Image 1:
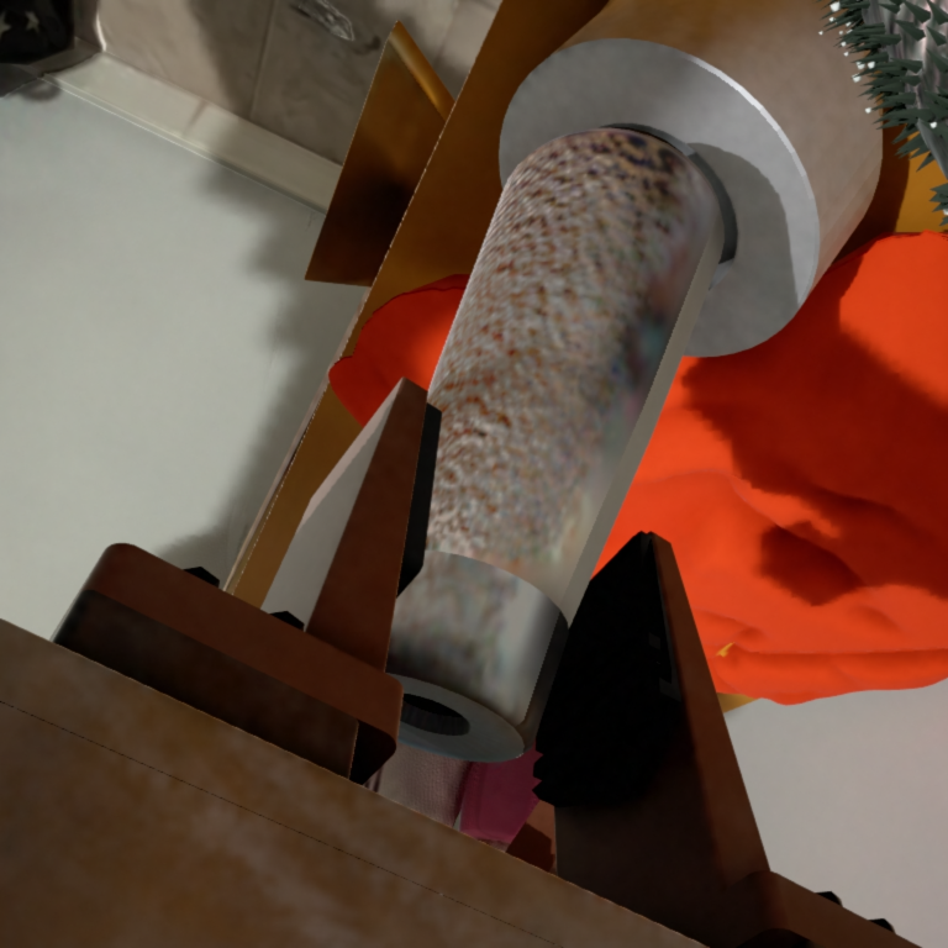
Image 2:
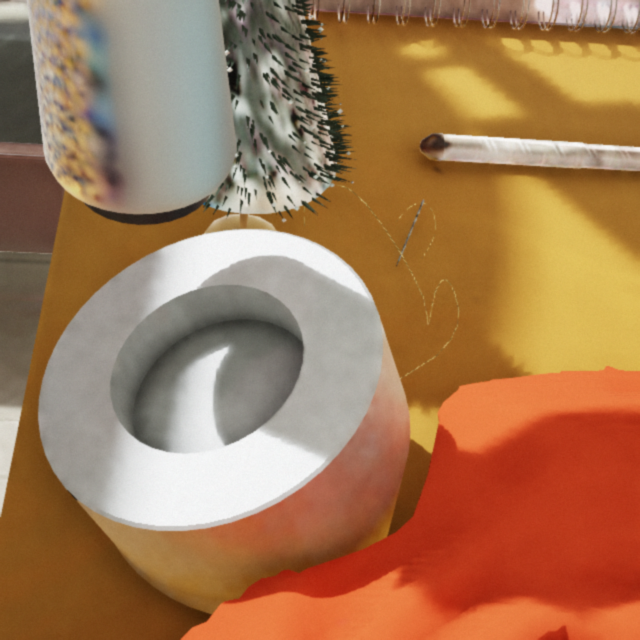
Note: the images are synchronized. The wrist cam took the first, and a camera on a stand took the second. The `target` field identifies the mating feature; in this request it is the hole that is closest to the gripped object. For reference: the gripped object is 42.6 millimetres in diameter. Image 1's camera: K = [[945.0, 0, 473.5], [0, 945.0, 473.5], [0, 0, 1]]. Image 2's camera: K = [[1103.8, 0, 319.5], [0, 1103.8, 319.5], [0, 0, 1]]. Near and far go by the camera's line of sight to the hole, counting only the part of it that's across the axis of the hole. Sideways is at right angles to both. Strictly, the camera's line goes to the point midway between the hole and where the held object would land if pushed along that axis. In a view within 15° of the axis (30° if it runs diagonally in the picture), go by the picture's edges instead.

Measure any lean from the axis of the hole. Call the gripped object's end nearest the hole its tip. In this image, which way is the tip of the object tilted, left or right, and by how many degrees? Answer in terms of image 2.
Left, 17 degrees
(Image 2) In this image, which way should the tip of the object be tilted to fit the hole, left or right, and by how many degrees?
Right, 17 degrees
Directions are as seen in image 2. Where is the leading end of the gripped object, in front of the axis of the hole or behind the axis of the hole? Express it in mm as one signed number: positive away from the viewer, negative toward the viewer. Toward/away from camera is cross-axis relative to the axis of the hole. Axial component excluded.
+30.5
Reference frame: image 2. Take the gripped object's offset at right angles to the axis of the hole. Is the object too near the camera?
No
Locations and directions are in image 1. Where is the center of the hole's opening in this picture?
(644,217)
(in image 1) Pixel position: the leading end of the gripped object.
(622,196)
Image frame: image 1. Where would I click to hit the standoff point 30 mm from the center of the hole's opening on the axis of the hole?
(579,289)
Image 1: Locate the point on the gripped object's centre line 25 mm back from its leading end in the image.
(589,283)
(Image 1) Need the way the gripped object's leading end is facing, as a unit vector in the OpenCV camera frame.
[0.32, -0.78, 0.54]
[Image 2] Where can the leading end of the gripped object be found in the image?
(145,181)
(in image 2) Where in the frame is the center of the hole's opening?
(205,364)
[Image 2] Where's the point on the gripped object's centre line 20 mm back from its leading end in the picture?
(137,110)
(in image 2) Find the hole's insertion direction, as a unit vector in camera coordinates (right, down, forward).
[0.24, 0.59, 0.77]
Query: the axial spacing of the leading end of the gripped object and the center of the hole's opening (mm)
32.1
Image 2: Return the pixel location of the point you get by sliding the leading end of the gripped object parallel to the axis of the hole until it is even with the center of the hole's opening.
(190,267)
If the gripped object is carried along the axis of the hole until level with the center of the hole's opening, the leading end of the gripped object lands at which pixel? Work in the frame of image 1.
(698,115)
